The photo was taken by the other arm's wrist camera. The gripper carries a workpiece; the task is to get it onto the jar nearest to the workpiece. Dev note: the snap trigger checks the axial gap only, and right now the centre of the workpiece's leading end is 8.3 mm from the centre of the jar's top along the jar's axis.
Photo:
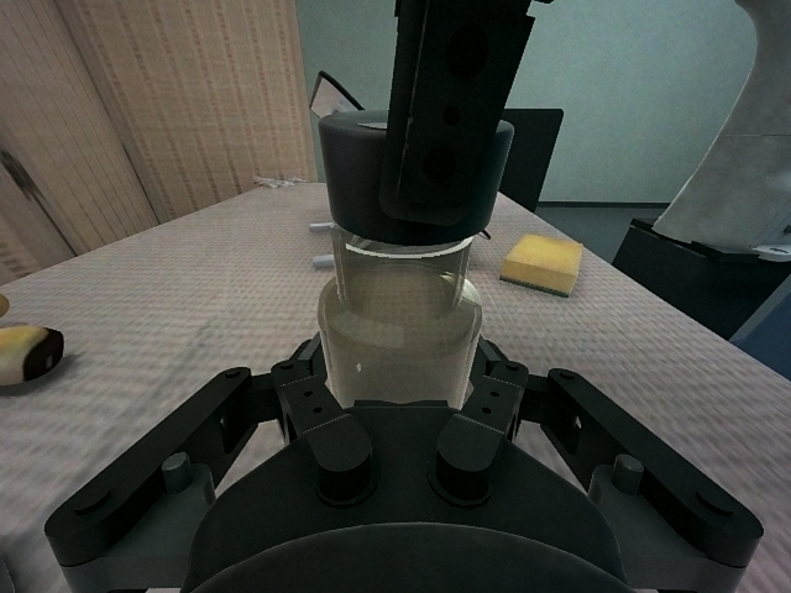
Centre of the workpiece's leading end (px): [410, 207]

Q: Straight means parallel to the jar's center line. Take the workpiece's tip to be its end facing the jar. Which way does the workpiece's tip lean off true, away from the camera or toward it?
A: Away

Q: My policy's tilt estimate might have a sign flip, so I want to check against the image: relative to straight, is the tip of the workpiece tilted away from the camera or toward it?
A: The tip is tilted away from the camera.
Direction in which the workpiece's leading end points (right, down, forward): [-0.02, 0.76, 0.65]
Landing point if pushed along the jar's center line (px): [409, 228]
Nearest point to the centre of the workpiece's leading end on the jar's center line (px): [402, 208]
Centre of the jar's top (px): [401, 229]

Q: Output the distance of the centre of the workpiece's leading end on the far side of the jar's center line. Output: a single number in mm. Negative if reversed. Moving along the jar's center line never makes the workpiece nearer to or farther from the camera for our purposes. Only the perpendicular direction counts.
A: 1.0
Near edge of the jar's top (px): [399, 258]

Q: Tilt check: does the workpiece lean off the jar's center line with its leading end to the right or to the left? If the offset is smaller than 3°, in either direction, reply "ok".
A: ok

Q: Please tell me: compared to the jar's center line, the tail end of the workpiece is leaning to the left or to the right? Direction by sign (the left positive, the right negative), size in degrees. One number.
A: -1
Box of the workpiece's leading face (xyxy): [330, 182, 490, 246]
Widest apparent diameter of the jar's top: 143 px
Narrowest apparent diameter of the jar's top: 47 px
